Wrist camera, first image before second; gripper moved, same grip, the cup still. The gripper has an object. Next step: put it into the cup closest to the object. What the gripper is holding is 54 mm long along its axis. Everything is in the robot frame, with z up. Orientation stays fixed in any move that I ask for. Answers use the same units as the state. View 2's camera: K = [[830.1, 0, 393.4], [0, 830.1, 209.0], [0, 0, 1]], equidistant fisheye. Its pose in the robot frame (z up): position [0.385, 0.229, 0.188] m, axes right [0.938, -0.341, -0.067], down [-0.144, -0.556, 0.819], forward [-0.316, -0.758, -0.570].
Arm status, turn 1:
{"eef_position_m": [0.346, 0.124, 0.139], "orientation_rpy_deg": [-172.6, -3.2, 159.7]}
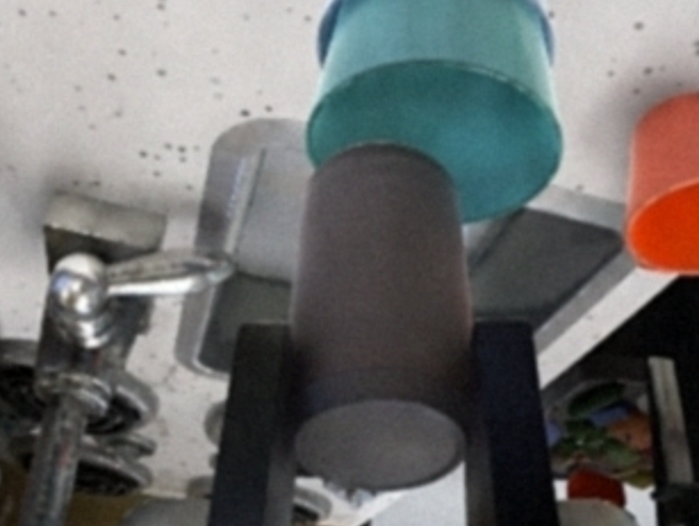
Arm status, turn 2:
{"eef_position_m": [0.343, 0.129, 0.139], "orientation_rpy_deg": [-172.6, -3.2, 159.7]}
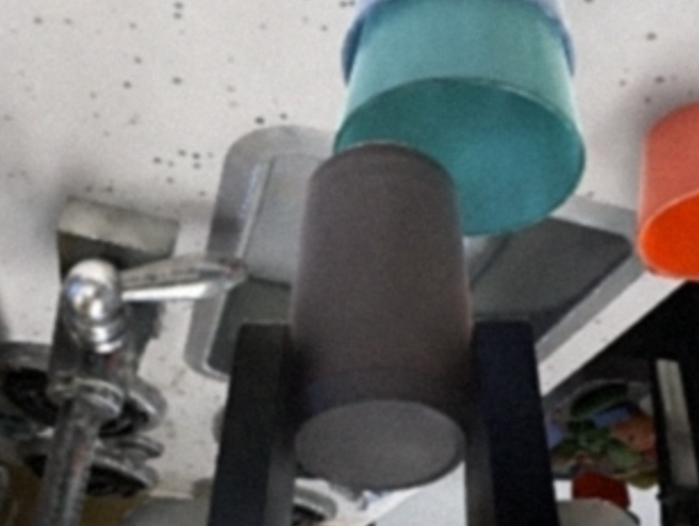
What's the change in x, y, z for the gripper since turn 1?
[-0.003, 0.005, 0.000]
